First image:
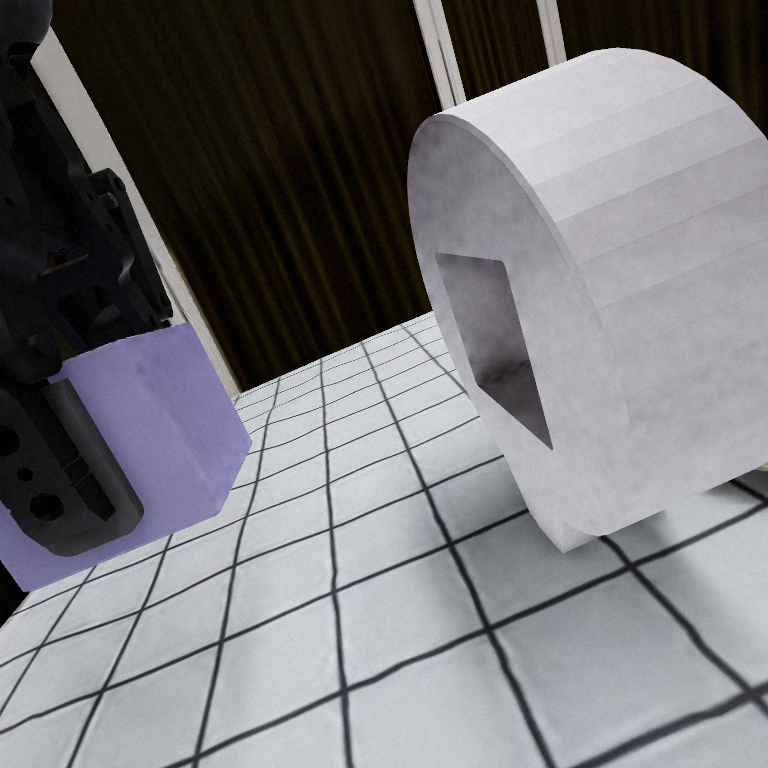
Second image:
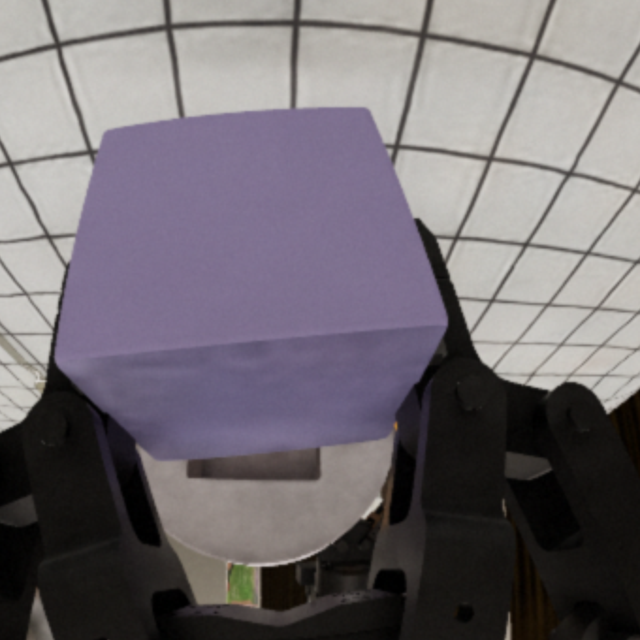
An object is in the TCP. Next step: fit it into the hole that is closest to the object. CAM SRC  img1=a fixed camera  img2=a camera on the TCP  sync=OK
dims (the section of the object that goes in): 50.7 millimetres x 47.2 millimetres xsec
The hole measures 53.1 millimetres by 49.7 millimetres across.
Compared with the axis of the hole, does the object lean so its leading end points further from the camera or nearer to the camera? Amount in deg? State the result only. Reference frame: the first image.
0°
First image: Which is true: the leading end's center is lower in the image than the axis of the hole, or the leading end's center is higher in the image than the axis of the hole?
Higher
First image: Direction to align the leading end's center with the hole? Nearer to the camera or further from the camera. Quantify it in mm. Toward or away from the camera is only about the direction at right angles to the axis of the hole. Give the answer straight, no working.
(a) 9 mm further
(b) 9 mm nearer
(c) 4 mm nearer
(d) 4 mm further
c
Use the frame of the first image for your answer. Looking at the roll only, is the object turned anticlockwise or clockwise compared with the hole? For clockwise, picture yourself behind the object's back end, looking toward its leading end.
Anticlockwise
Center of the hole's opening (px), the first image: (486, 339)
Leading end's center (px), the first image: (204, 403)
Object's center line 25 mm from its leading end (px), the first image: (123, 437)
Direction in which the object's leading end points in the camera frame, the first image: [0.92, -0.39, 0.03]
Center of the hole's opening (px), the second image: (254, 420)
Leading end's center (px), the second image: (262, 356)
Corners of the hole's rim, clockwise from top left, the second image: (196, 364), (318, 366), (320, 480), (186, 477)
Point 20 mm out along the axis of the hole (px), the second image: (250, 402)
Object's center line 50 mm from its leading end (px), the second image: (245, 194)
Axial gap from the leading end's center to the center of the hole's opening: 81 mm
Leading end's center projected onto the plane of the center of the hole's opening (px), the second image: (273, 451)
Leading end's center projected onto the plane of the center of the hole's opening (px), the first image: (463, 293)
